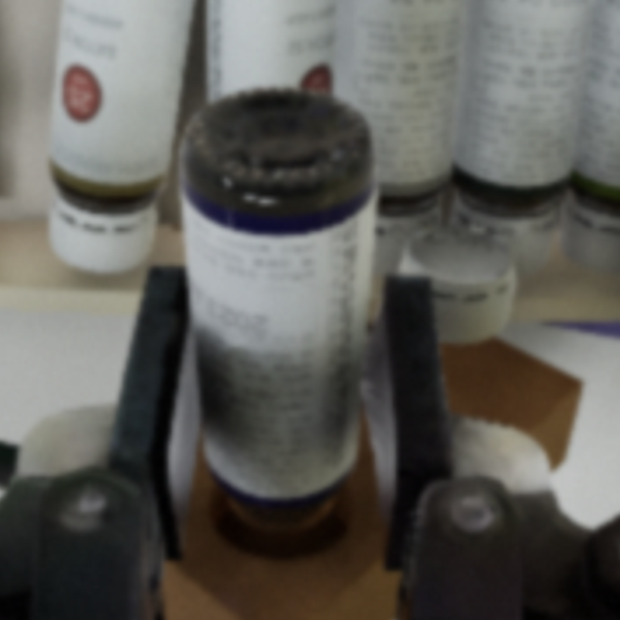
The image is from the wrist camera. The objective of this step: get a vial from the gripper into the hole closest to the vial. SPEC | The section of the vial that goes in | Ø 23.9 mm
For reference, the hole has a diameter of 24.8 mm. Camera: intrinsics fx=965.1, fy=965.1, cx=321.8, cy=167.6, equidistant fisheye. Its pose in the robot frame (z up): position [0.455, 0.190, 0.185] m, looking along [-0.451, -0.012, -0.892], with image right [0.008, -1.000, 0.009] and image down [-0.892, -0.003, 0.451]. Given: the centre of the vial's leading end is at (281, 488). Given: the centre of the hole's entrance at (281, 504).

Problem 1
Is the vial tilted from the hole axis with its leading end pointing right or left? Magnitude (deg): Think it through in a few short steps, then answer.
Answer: Leading end at (281, 488)
50 mm back along its center line: (279, 260)
If it were straight, that would be at (283, 231)
The difference has a component of 3.7 px left
At about 7.48 px/mm, that's 3.7 / 7.48 = 0.5 mm
Its rear end leans asin(0.5 / 50) = 1° that way, so its leading end points right
So: Right, 1°

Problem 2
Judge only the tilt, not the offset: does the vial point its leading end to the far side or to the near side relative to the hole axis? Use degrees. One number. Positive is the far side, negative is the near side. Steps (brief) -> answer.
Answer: Leading end at (281, 488)
50 mm back along its center line: (279, 260)
If it were straight, that would be at (283, 231)
The difference has a component of 26.2 px to the near side
At about 3.9 px/mm, that's 26.2 / 3.9 = 6.7 mm
Its rear end leans asin(6.7 / 50) = 8° that way, so its leading end points to the far side
So: 8

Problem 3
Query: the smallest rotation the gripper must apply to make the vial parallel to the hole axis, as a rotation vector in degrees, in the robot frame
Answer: [0, 8, 0]
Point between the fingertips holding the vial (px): (281, 316)
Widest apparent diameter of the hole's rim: 146 px
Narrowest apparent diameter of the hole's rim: 104 px
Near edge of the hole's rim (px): (281, 560)
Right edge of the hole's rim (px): (354, 505)
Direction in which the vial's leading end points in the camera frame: [-0.02, 0.82, 0.57]
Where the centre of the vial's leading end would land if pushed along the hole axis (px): (281, 507)
